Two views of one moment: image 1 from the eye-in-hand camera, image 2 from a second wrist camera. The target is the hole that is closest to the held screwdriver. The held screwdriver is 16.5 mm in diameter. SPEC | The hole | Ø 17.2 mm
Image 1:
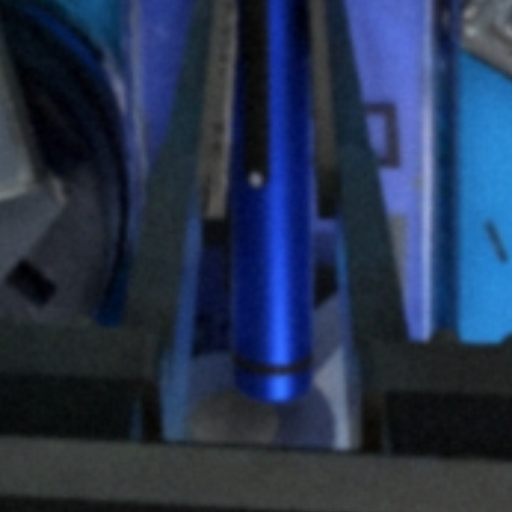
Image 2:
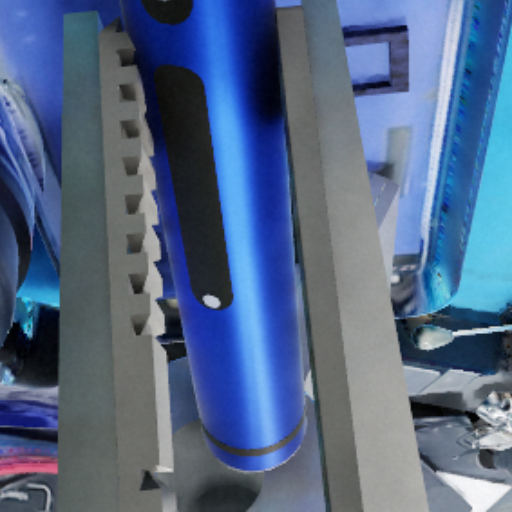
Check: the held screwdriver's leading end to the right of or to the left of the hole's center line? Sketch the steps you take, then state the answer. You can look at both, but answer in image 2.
Leading end at [255, 430], hole at [210, 469]
Gap along the axis ≈ 4.2 mm
Pushed straight in, it lands at [256, 439]
Its miss has a component of 51.7 px to the right
Scale that way ≈ 6.3 px/mm
Offset = 51.7 / 6.3 = 8.2 mm
=> right

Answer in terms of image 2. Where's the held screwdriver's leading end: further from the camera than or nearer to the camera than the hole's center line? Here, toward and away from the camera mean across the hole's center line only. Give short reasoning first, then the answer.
Image 2: leading end at [255, 430], hole at [210, 469]
Image 1: leading end at [273, 387], hole at [234, 421]
Let g be the gap along the axis, d the offset away from image 2's camera, and s the offset to the right in image 2
s ≈ 8.2 mm
In image 2 it looks 3.6 mm out along the axis: 0.32 g + 0.95 d - 0.07 s = 3.6
In image 1 it looks 5.6 mm out along the axis: 0.77 g + 0.64 d + 0.06 s = 5.6
Solving: g = 4.1 mm, d = 3.0 mm
=> further

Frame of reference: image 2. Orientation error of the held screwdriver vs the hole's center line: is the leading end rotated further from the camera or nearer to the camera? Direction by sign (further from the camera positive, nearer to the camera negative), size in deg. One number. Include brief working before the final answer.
If it were straight, the held screwdriver would be seen about 20° from end-on
It's seen about 33° from end-on
Its rear end leans 33 - 20 = 13° further from the camera, so its leading end points nearer to the camera
=> -13
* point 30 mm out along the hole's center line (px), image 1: [231, 277]
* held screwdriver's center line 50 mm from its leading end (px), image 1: [270, 128]
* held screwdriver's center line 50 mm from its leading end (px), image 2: [226, 211]
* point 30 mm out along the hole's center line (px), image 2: [190, 399]
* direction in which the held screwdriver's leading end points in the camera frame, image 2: [0.08, 0.75, 0.66]
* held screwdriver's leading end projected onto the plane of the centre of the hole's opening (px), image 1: [273, 406]

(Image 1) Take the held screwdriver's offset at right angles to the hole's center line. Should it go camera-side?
Yes.

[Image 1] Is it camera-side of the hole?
No.
